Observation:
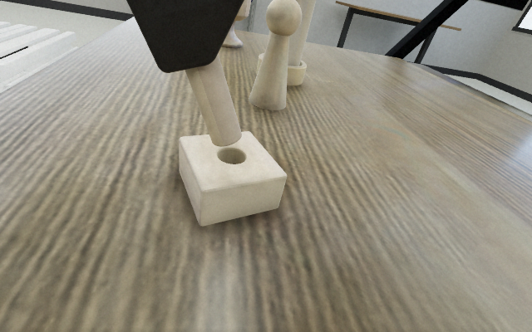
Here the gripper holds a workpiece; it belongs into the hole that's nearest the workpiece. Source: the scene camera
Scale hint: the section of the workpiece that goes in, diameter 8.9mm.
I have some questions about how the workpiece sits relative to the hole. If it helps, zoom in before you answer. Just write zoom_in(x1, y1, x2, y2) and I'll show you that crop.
zoom_in(150, 50, 380, 280)
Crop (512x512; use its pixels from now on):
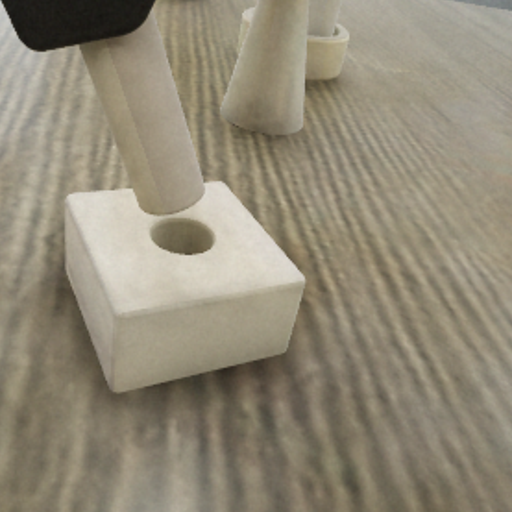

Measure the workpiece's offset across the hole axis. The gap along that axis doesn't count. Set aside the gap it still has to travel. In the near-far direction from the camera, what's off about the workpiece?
It's too near the camera.

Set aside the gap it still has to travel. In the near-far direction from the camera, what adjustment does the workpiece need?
Move it farther from the camera.

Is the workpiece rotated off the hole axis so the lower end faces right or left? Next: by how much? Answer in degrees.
right, 22°

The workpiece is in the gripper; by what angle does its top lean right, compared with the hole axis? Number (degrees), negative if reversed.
-22
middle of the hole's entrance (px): (183, 233)
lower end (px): (173, 199)
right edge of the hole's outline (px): (215, 237)
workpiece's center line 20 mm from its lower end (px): (123, 43)
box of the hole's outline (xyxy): [151, 216, 214, 252]
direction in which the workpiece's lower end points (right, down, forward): [0.20, 0.80, 0.56]
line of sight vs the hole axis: 57°
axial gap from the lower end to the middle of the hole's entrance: 11.1 mm
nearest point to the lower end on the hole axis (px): (191, 169)
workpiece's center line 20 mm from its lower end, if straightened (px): (190, 43)
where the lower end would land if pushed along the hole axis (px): (165, 267)
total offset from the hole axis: 9.4 mm
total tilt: 22°
